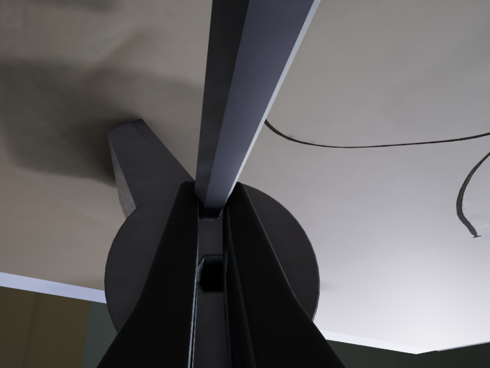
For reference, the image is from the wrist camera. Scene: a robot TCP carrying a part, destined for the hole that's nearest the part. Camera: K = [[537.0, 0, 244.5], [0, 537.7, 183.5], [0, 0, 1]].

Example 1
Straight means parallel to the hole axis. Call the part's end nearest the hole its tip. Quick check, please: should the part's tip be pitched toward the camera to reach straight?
Yes
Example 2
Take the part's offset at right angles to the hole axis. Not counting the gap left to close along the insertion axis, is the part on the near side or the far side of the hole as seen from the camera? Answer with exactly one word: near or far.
far
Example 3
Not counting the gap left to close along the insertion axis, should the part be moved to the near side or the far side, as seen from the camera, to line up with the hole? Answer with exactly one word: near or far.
near
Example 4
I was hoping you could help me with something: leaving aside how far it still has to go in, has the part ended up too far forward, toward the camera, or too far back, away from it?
back
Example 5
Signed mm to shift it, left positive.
-4.7 mm
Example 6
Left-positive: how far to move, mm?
-4.7 mm
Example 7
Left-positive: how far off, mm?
4.7 mm
